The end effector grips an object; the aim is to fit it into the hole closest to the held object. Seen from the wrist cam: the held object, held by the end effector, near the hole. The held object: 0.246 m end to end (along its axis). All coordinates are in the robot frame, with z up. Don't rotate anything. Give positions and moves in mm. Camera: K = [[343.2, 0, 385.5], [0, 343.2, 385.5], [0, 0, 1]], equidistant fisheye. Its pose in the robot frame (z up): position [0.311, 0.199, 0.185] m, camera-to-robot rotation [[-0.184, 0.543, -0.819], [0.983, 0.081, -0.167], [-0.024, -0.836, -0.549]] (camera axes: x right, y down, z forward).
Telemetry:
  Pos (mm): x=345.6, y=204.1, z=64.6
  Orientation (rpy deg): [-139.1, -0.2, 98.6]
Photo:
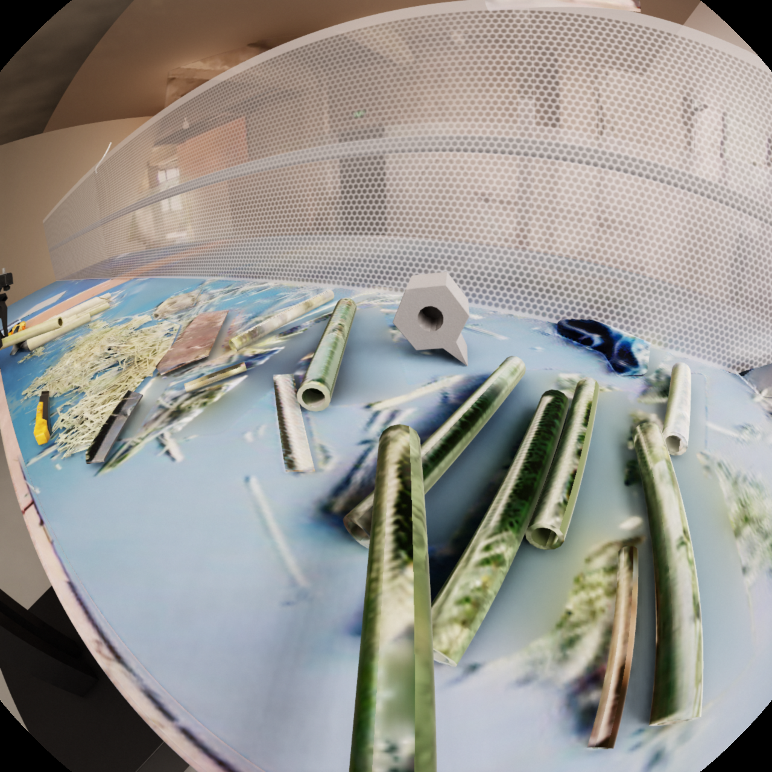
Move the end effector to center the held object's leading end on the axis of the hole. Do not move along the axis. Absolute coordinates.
x=345.6, y=208.7, z=69.7
